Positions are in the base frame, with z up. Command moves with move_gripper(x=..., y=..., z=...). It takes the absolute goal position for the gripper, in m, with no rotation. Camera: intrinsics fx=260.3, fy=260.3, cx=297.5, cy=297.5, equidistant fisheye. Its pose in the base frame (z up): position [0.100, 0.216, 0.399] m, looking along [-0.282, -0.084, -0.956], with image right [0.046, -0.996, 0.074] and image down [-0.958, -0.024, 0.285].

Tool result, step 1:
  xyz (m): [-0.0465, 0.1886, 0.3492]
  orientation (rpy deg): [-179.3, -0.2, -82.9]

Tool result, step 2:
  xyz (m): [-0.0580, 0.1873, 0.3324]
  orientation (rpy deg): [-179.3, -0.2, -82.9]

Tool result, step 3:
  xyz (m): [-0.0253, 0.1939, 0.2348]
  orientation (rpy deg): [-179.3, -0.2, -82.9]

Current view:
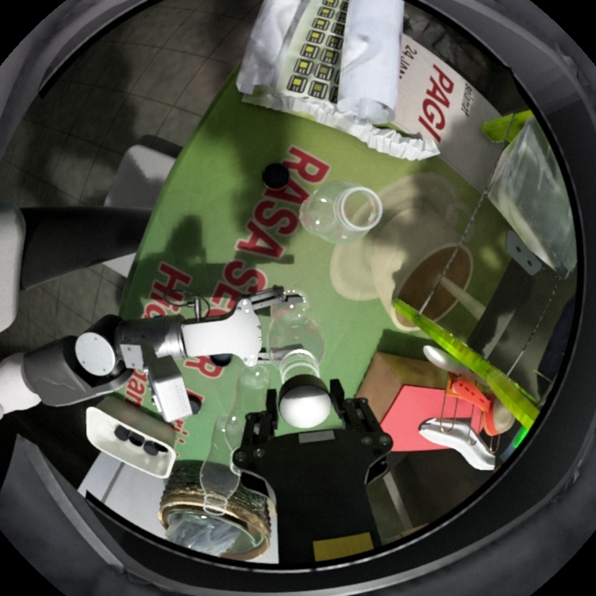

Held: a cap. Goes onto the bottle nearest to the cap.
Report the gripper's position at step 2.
[-0.0580, 0.1873, 0.3324]

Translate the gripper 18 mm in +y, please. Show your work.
Now at [-0.0253, 0.1939, 0.2348]
Move by [0.0000, 0.0180, 0.0000]
x: -0.0253 + 0.0000 = -0.0253
y: 0.1939 + 0.0180 = 0.2119
z: 0.2348 + 0.0000 = 0.2348
Answer: move_gripper(x=-0.0253, y=0.2119, z=0.2348)

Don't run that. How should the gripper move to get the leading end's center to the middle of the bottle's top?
move_gripper(x=-0.0237, y=0.1945, z=0.2134)

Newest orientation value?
[-179.3, -0.2, -82.9]
